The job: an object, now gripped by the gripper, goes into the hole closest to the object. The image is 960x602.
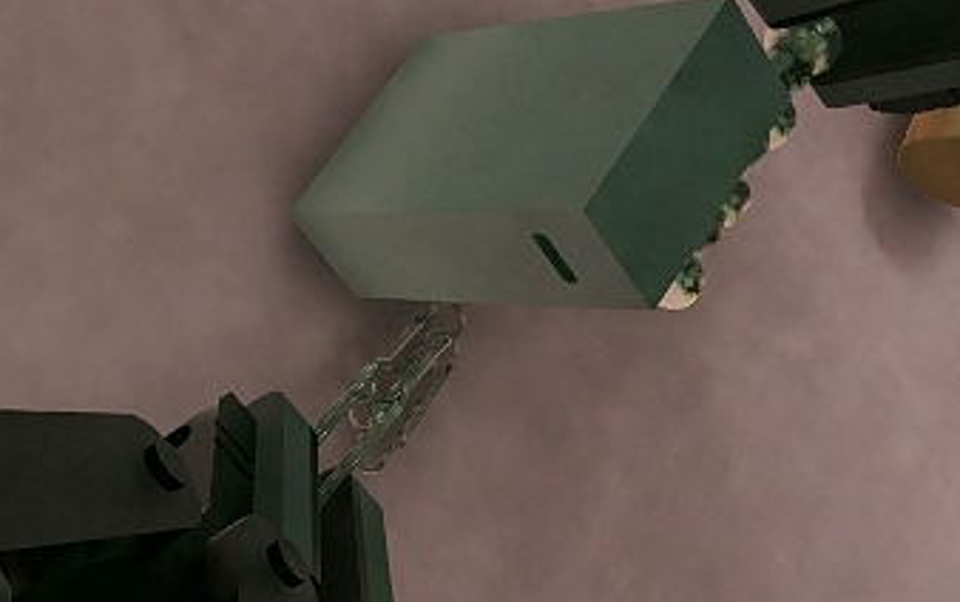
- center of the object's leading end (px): (400,368)
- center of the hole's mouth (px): (555,258)
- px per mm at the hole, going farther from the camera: 3.8
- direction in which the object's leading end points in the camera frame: [0.60, -0.71, 0.37]
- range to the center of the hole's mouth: 22.6 cm

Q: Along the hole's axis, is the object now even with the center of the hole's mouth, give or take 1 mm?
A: no
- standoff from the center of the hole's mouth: 27 mm
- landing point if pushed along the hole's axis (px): (510,211)

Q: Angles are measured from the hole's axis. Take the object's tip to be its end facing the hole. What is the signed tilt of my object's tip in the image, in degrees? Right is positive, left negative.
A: 4°

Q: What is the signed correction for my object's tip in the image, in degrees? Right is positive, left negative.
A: -4°

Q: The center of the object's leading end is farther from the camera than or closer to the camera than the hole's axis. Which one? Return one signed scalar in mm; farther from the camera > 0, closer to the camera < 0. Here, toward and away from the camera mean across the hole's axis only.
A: -4

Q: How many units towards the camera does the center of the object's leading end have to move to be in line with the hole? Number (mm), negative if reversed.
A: -4
